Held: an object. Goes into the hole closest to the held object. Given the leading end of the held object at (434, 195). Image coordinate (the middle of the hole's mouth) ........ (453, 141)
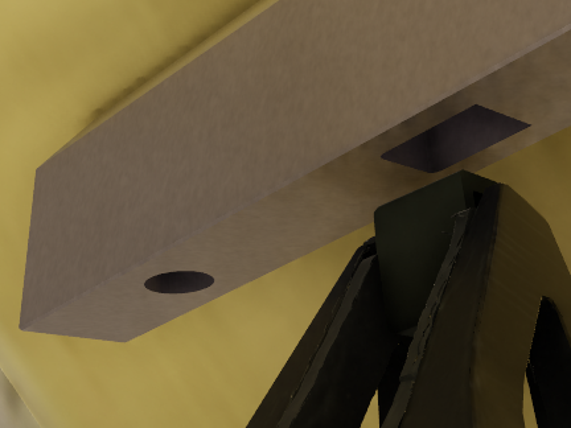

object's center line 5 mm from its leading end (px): (439, 229)
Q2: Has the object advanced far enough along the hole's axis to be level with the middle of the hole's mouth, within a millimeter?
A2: no
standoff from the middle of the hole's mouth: 3.3 mm
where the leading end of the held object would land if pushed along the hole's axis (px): (431, 173)
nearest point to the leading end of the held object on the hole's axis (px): (456, 164)
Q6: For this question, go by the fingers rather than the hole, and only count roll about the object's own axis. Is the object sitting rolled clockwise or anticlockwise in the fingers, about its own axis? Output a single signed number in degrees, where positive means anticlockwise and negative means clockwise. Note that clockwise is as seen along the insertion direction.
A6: 1.4
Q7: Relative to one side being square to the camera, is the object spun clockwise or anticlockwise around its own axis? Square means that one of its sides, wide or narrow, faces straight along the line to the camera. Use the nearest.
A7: anticlockwise
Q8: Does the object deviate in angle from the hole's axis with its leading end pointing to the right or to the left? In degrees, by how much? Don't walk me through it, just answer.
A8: 1.2 degrees left
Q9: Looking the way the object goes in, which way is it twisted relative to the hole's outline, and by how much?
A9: Clockwise, 5.4°
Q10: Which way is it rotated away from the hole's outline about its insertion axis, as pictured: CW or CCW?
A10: CW
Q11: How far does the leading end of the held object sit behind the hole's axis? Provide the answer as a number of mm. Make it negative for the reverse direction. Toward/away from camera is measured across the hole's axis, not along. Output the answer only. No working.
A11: 9.8
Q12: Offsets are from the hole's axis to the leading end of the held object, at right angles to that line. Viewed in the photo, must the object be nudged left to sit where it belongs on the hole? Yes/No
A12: No
